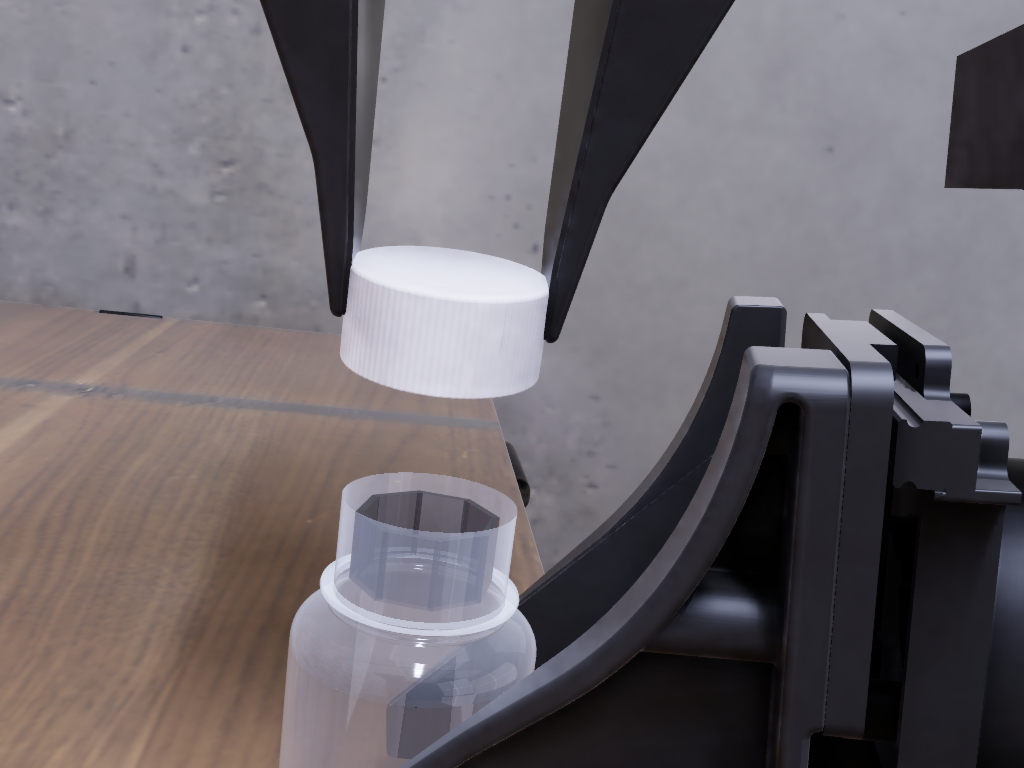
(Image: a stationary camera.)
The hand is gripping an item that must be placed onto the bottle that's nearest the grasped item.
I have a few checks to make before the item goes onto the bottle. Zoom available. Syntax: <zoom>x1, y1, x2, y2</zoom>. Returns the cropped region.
<zoom>260, 230, 670, 640</zoom>
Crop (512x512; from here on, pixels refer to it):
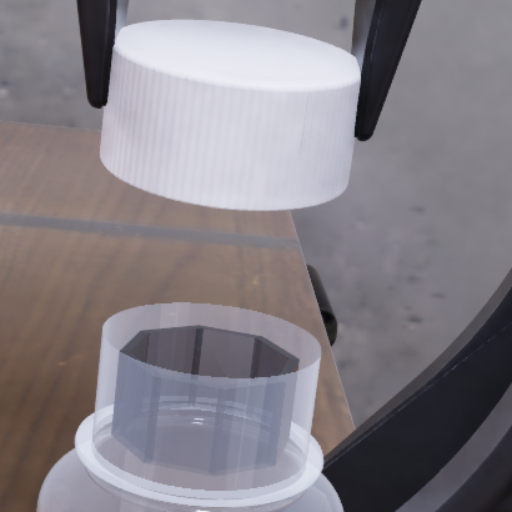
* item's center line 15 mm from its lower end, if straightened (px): [235, 66]
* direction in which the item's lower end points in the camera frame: [-0.14, 0.94, 0.33]
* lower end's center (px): [225, 166]
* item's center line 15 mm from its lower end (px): [236, 68]
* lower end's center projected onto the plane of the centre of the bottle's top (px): [207, 331]

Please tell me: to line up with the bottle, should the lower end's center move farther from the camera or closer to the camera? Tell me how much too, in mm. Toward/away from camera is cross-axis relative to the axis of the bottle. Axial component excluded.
closer, 10.4 mm

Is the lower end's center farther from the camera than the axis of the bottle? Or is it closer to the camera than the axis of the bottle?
farther
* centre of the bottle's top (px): [210, 354]

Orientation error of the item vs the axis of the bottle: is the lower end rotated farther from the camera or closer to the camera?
farther

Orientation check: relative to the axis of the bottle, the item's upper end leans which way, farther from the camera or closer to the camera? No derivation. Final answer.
closer
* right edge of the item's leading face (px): [347, 181]
